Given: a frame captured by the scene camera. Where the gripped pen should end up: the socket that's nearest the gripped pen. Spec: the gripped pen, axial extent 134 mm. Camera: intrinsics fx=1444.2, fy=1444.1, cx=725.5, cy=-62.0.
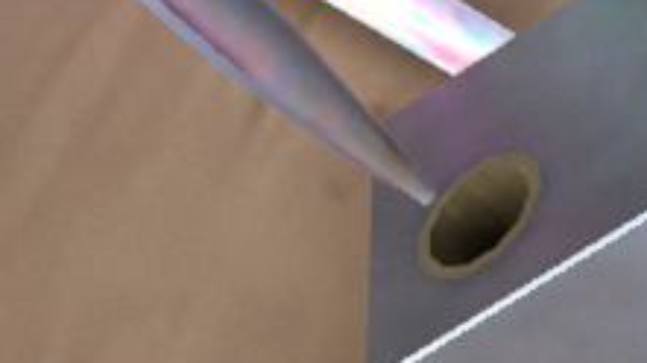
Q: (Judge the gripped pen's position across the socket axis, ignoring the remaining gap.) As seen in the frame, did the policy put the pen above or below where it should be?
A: Below

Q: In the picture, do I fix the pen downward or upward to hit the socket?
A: Fix it upward in the picture.

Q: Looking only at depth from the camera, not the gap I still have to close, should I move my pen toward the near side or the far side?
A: Toward the far side.

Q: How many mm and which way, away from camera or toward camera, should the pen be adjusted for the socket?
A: 1.5 mm away from the camera.
